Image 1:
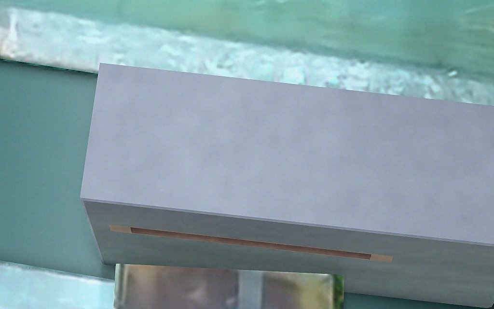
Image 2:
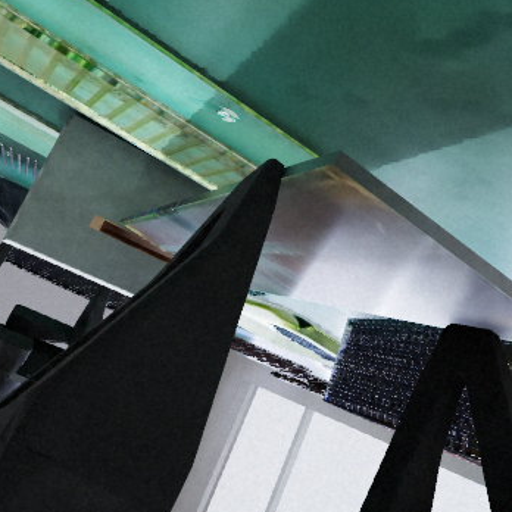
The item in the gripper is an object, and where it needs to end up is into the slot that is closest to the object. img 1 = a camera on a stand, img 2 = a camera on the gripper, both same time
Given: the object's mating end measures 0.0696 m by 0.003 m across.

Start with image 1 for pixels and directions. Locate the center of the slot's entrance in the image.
(250, 243)
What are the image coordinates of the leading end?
(230, 268)
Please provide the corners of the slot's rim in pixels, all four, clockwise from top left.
(130, 227), (371, 254), (370, 259), (131, 232)
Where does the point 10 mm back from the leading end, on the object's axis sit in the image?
(229, 300)
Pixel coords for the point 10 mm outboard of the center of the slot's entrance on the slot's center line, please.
(246, 275)
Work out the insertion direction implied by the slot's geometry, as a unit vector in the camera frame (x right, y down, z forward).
[0.12, -0.95, 0.29]
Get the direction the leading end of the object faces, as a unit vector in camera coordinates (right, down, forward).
[0.04, -0.94, 0.34]
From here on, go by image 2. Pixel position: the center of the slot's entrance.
(157, 251)
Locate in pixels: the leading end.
(170, 251)
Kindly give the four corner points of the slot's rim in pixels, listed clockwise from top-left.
(104, 220), (210, 271), (206, 281), (99, 230)
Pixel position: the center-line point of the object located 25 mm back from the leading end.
(180, 252)
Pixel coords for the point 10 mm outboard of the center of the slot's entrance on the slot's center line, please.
(162, 251)
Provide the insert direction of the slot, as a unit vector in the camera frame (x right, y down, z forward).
[-0.47, 0.06, 0.88]
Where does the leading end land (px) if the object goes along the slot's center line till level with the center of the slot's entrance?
(166, 251)
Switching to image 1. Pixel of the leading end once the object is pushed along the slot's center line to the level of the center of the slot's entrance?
(233, 243)
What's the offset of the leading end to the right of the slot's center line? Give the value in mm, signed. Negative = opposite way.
-5.2
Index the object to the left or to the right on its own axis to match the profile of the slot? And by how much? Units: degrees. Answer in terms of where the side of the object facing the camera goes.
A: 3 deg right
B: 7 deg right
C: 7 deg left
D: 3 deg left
C
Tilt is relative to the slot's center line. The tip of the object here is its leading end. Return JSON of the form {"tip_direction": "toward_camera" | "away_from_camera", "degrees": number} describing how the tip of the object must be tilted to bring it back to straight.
{"tip_direction": "toward_camera", "degrees": 3}
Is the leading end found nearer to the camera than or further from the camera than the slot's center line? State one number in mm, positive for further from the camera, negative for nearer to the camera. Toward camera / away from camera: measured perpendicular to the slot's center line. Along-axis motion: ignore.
2.7
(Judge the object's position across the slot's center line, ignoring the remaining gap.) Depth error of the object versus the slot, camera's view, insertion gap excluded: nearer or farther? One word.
farther
